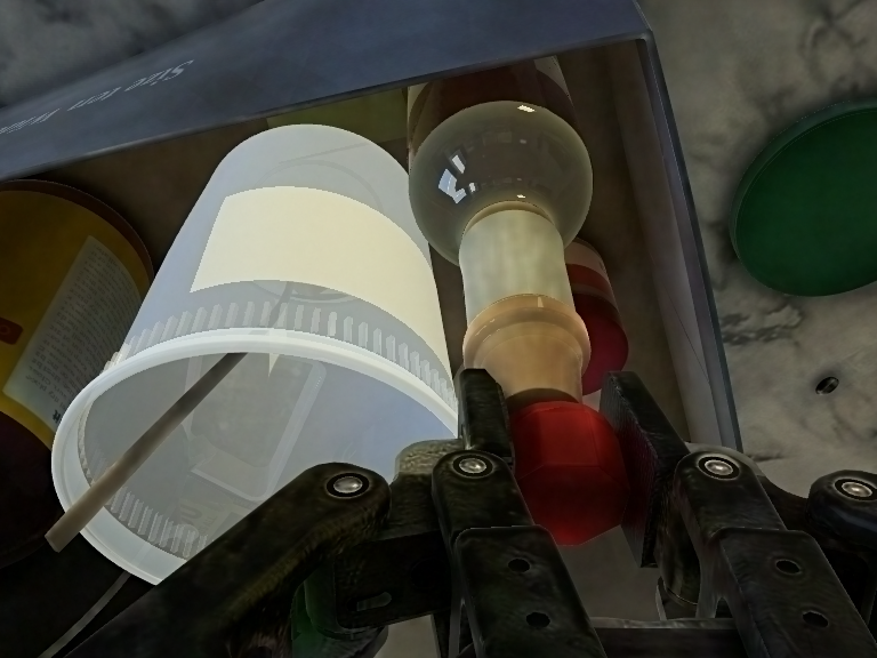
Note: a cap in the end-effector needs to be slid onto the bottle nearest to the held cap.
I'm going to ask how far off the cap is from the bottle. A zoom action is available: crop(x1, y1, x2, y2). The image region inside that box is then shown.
crop(430, 340, 640, 550)
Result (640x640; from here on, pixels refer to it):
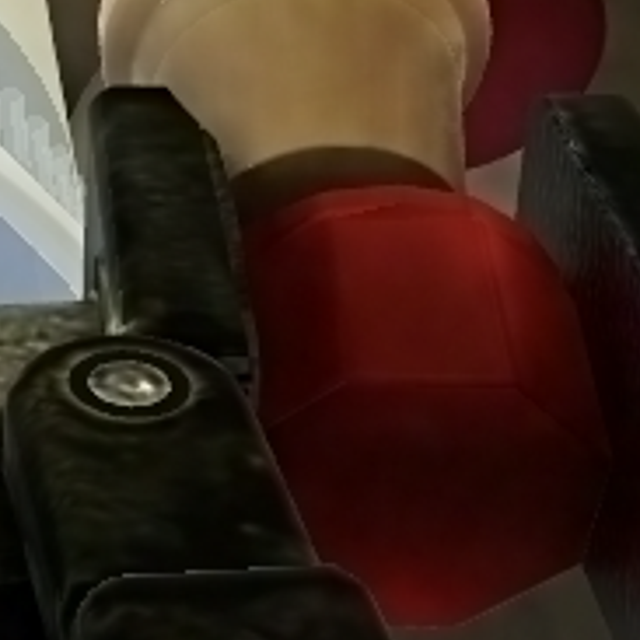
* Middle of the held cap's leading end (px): [372, 317]
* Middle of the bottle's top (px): [327, 248]
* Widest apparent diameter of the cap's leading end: 380 px
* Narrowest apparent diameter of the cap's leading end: 252 px
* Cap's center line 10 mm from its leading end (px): [393, 445]
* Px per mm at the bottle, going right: 16.2
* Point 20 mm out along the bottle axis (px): [369, 507]
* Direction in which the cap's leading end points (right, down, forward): [-0.02, -0.65, 0.76]
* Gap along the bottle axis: 1.9 mm
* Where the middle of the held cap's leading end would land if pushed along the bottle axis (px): [368, 295]
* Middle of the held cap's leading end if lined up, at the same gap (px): [331, 270]

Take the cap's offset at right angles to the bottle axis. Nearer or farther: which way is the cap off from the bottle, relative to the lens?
Farther

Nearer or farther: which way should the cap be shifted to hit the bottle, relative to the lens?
Nearer
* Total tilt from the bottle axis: 1.2 deg
